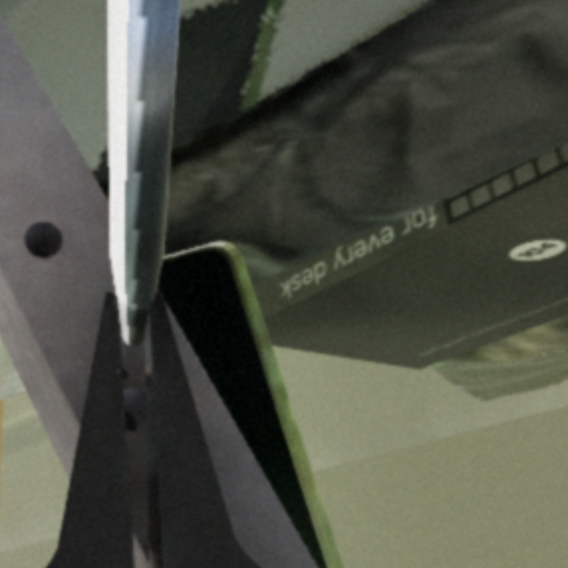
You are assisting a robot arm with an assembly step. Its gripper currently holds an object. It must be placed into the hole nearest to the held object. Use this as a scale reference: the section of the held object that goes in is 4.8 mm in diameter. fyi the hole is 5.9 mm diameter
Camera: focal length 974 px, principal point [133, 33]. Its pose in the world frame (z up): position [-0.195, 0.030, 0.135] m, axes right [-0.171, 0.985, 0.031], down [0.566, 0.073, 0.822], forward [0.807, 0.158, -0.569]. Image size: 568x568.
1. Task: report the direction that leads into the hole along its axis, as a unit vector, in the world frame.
[1.00, -0.03, 0.00]

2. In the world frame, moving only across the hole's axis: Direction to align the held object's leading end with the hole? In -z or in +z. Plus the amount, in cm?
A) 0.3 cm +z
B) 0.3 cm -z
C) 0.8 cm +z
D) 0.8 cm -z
A

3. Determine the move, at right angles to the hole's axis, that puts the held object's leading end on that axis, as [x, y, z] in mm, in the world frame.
[0.2, 5.0, 2.7]

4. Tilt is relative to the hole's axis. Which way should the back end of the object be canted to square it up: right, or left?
It should be canted right.

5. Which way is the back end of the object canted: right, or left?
It's canted left.

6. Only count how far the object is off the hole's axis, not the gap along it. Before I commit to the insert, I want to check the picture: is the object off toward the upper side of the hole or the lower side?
It's off toward the upper side in the picture.

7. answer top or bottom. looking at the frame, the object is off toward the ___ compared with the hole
top

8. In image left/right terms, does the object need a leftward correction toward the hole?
No

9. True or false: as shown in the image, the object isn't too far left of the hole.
False

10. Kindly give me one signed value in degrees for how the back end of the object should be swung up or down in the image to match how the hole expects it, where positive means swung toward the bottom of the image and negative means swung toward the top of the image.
+9°

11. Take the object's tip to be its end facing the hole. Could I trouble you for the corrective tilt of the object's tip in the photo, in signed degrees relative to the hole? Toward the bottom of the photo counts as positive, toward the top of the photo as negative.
-9°
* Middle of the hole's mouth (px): [133, 409]
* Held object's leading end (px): [134, 335]
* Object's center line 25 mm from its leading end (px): [137, 221]
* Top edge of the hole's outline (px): [133, 387]
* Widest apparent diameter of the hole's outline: 44 px
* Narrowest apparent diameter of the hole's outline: 40 px
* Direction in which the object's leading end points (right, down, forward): [-0.01, 0.70, 0.71]
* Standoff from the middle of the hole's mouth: 2.5 cm
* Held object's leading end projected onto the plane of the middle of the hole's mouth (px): [98, 389]
